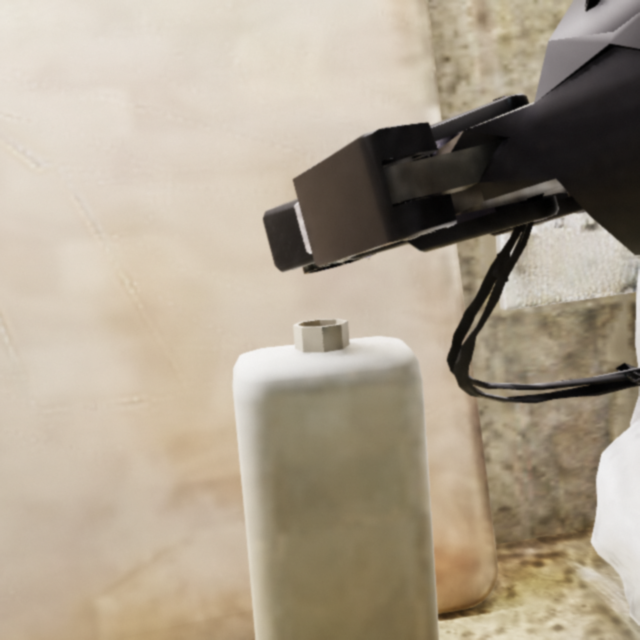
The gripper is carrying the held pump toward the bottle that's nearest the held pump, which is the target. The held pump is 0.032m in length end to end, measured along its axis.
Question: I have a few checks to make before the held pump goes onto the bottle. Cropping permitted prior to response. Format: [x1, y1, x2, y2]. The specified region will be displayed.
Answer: [240, 200, 430, 390]
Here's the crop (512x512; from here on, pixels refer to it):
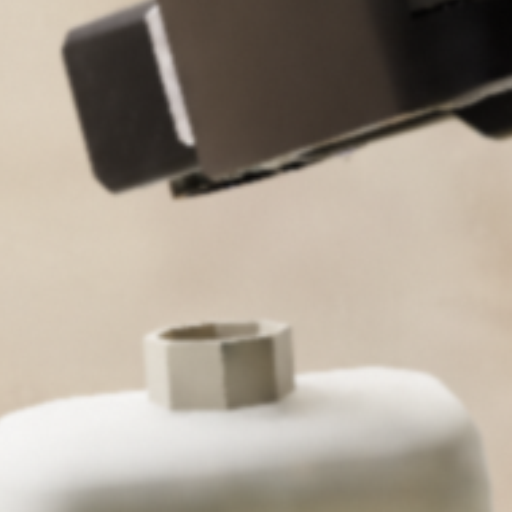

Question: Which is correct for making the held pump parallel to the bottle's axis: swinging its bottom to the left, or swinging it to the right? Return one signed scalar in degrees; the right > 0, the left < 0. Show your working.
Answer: Bottom at (259,179)
10 mm back along its center line: (238,106)
If it were straight, that would be at (253,103)
The difference has a component of 15.2 px to the left
At about 7.64 px/mm, that's 15.2 / 7.64 = 2.0 mm
Its back end leans asin(2.0 / 10) = 12° that way, so its bottom points to the right
So: -12

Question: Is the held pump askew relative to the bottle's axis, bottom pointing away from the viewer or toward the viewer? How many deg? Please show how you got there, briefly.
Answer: If it were straight, the held pump would be seen about 85° from end-on
It's seen about 95° from end-on
Its back end leans 95 - 85 = 10° away from the viewer, so its bottom points toward the viewer
So: Toward, 10°

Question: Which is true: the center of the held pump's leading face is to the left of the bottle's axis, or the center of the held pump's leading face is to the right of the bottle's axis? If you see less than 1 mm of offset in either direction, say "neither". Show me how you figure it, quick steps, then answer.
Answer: Bottom at (259,179), bottle at (217,331)
Gap along the axis ≈ 20.5 mm
Pushed straight on, it lands at (270,333)
Its miss has a component of 53.1 px to the right
Scale that way ≈ 7.5 px/mm
Offset = 53.1 / 7.5 = 7.1 mm
So: Right
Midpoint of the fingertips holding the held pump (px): (184,105)
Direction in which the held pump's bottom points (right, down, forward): [0.27, 0.96, -0.05]
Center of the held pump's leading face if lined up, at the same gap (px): (205,179)
